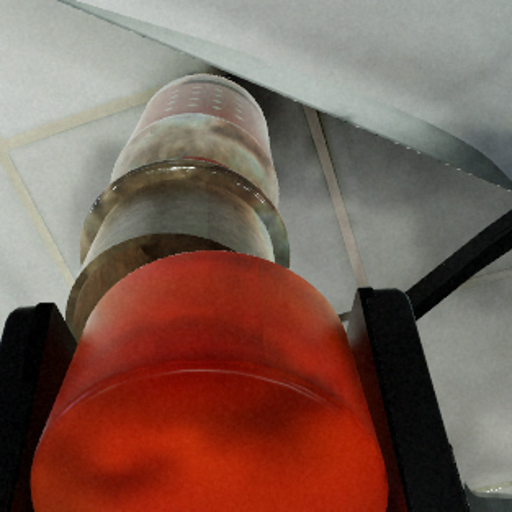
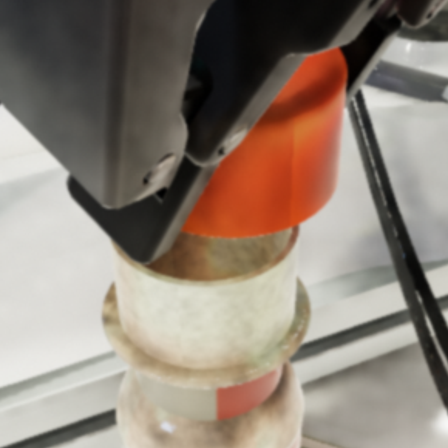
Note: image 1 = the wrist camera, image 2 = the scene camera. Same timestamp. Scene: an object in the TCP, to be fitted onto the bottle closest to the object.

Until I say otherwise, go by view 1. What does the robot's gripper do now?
Shift the object 7.4 mm left. Then guide it straight on.
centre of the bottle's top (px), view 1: (173, 329)
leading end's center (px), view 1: (214, 367)
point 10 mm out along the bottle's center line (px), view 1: (167, 369)
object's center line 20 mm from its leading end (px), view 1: (209, 475)
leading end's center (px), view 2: (231, 170)
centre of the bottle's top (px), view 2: (205, 222)
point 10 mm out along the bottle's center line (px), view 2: (203, 182)
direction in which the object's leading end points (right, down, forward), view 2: [-0.08, 0.71, 0.70]
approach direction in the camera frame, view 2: [-0.09, 0.71, 0.70]
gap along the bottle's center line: 9.1 mm
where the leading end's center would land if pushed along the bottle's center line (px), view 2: (231, 206)
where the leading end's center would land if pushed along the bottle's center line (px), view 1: (216, 331)
